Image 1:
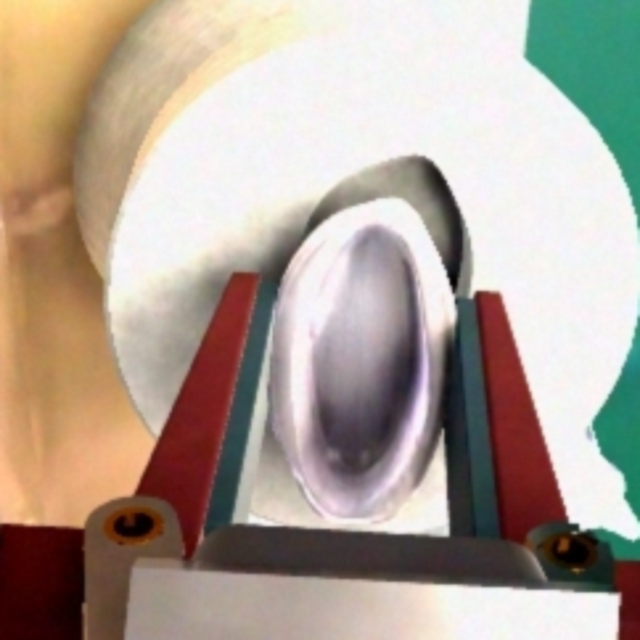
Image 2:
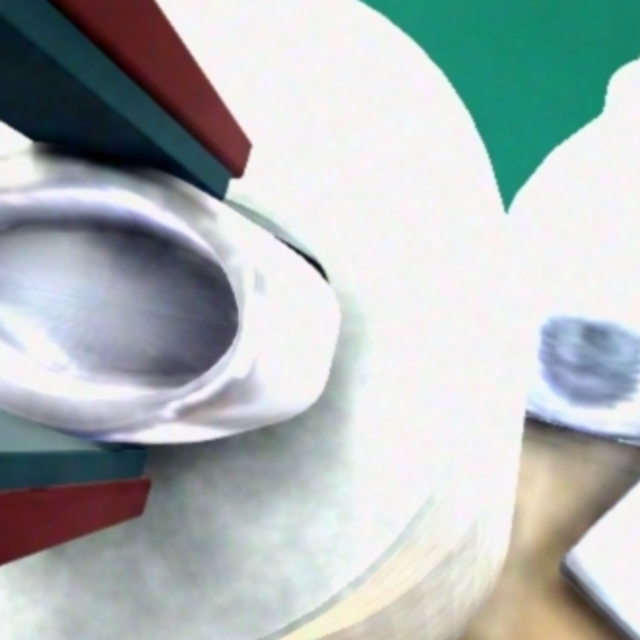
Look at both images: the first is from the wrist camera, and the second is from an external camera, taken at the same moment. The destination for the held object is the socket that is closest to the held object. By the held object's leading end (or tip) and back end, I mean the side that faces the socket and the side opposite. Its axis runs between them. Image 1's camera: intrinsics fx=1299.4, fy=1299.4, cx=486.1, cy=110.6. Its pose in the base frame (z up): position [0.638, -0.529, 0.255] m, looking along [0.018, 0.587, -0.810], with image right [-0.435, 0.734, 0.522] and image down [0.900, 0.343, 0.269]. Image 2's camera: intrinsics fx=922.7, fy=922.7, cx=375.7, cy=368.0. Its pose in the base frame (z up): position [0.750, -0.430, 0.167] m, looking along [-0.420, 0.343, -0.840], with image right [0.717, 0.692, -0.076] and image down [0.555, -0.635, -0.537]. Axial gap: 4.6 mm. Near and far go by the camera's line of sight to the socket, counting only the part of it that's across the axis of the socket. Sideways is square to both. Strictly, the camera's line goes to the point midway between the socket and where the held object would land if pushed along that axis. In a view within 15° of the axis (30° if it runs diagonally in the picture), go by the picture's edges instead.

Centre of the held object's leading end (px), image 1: [362, 338]
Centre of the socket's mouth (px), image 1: [382, 295]
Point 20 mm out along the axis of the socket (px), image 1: [395, 343]
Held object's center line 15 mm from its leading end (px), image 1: [361, 366]
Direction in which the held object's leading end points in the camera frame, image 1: [-0.08, -0.11, 0.99]
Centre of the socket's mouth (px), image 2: [137, 289]
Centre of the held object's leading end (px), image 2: [151, 315]
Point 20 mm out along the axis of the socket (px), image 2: [40, 232]
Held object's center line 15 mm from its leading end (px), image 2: [62, 287]
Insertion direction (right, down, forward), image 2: [0.24, 0.21, 0.95]
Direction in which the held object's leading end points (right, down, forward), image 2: [0.37, 0.14, 0.92]
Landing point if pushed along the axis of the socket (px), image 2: [170, 326]
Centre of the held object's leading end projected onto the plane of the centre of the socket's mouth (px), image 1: [360, 327]
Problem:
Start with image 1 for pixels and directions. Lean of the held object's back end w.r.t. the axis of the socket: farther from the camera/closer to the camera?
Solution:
Closer
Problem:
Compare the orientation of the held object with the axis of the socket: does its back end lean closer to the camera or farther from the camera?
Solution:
Closer
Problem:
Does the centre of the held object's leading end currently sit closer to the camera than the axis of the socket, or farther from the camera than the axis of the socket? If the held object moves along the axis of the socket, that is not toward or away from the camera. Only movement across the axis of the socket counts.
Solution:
Farther
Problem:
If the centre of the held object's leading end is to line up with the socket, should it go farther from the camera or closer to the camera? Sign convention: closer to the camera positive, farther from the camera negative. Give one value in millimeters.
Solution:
5
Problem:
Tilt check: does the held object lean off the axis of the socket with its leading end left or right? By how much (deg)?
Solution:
Right, 4°
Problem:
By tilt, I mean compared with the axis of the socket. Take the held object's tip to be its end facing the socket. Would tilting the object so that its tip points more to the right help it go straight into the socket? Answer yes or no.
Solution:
no
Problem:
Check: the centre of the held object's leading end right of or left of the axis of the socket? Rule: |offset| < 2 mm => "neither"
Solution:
Left
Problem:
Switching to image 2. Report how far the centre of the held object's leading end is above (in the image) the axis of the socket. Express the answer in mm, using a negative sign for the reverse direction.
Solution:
-2
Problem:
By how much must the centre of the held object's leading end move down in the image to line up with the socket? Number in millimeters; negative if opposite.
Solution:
-2
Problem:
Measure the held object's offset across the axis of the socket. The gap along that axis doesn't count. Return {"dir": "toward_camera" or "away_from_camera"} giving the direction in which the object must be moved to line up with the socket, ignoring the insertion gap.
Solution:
{"dir": "away_from_camera"}
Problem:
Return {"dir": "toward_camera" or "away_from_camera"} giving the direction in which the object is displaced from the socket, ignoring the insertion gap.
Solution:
{"dir": "toward_camera"}
